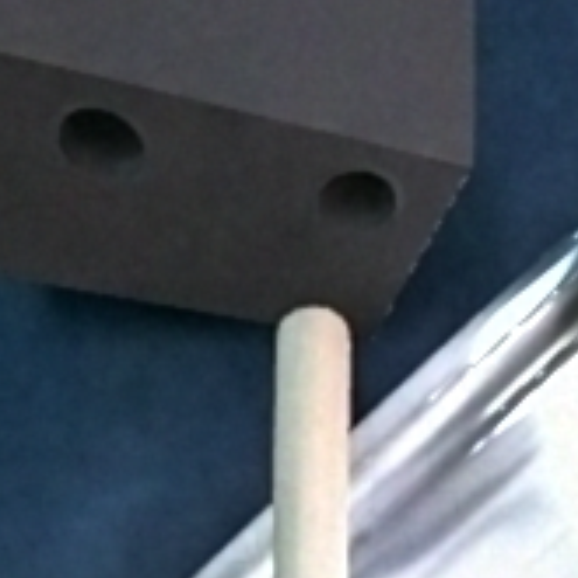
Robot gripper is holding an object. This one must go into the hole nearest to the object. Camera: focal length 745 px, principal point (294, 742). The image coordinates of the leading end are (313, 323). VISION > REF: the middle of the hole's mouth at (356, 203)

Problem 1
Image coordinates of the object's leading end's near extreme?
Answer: (312, 301)

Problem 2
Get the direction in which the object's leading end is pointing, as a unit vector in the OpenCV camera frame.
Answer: [0.02, -0.99, 0.10]

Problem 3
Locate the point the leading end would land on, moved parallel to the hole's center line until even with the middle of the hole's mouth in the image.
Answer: (314, 229)

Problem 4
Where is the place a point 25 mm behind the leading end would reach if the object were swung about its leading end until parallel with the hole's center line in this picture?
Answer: (311, 428)

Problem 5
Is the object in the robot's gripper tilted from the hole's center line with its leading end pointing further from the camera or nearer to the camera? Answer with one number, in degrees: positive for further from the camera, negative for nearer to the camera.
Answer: 1

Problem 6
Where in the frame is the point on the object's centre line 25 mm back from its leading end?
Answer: (311, 427)

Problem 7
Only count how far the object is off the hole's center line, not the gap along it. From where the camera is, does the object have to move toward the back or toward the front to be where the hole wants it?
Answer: front

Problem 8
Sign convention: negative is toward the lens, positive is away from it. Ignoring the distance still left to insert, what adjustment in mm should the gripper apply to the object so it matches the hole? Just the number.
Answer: -7.3

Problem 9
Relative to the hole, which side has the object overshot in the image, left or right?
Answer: Left

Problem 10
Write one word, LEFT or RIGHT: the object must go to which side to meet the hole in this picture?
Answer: RIGHT

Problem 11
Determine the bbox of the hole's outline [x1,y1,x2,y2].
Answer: [317, 170, 396, 233]

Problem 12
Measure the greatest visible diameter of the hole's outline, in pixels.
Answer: 79

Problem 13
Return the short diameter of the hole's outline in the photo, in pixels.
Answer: 62
